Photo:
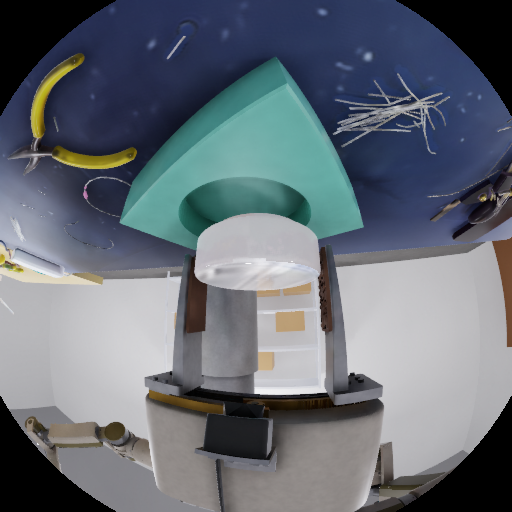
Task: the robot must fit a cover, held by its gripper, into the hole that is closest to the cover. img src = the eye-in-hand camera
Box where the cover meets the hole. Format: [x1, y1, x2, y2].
[110, 90, 340, 320]
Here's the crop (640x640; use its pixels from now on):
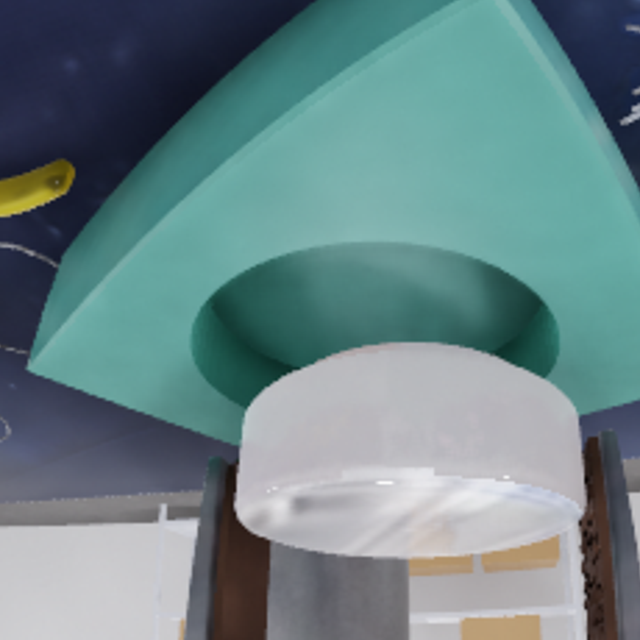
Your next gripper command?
Shift the cover 8 mm left and 17 mm towards the camera. Then guide it straight in.
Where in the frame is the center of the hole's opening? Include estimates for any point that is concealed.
(374, 365)
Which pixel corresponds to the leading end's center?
(411, 409)
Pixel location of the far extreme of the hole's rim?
(380, 434)
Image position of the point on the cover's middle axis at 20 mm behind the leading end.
(411, 488)
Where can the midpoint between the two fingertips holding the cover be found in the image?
(410, 468)
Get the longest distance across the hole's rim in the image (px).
370
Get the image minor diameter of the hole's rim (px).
192
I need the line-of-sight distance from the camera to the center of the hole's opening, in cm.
12.3 cm
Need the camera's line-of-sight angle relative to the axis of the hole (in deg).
60.7
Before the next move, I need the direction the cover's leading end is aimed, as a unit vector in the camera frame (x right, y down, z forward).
[0.00, -0.94, 0.34]
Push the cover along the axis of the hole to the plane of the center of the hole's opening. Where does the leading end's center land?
(411, 397)
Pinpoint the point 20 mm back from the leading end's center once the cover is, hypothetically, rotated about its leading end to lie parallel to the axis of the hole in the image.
(413, 488)
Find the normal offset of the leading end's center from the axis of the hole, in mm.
19
